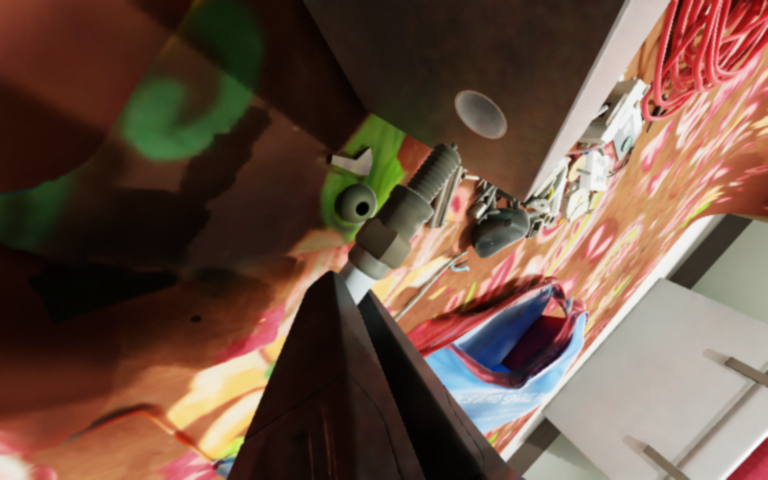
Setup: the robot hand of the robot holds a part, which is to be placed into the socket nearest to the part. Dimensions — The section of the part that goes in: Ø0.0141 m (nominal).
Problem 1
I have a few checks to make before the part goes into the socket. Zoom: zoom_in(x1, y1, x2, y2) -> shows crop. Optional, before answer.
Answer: zoom_in(280, 0, 580, 300)
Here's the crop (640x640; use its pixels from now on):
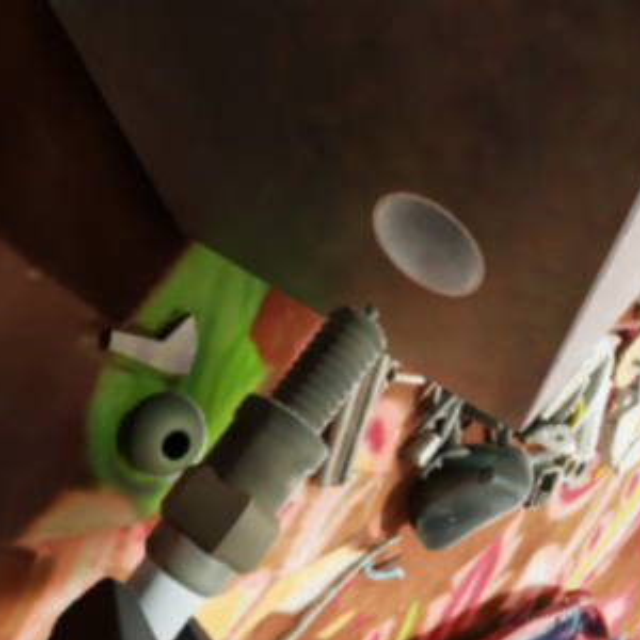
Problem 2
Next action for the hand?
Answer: Tilt the part's tail end 3.1 degrees left and 3.0 degrees away from the camera, pivoting on its leading end. Move the part 5 mm towards the camera. Then guide it straight in.
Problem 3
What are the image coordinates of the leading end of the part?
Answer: (373, 308)
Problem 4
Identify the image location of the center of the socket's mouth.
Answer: (425, 247)
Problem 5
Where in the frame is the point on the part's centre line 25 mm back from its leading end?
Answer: (268, 452)
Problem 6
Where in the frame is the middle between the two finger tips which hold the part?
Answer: (117, 614)
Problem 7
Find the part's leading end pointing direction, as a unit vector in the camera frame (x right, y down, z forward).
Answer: [0.59, -0.81, 0.01]
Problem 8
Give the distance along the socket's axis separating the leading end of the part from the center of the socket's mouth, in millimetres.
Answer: 8
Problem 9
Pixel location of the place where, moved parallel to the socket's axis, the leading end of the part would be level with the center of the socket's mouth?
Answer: (410, 264)
